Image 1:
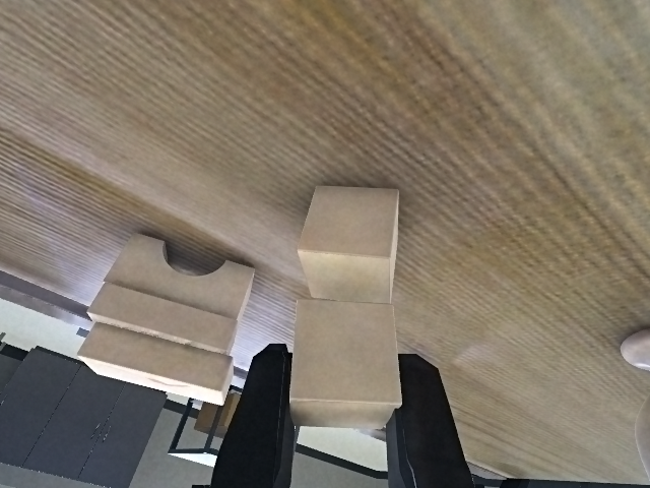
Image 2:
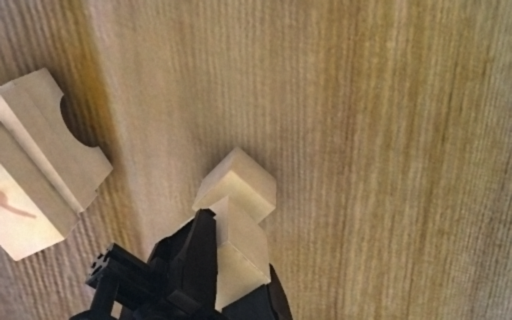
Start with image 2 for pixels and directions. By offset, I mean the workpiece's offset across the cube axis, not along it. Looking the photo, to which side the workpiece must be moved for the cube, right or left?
Right
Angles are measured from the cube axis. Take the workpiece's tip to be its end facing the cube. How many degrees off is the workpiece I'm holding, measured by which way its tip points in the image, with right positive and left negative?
-7.7°
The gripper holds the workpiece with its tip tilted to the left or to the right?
The tip is tilted to the left.
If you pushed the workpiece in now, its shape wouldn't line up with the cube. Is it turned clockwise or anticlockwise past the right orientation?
It's turned clockwise past it.
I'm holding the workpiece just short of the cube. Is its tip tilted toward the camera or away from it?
Toward the camera.
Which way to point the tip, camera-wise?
Away from the camera.
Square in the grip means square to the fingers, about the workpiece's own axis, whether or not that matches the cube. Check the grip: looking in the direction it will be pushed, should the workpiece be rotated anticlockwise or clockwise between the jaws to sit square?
It should be rotated anticlockwise between the jaws.
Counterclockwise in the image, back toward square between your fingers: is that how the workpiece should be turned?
Yes
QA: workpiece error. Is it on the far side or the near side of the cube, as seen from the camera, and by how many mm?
Far side, 4.1 mm
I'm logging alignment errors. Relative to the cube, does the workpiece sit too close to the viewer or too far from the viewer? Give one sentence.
It sits too far from the viewer.
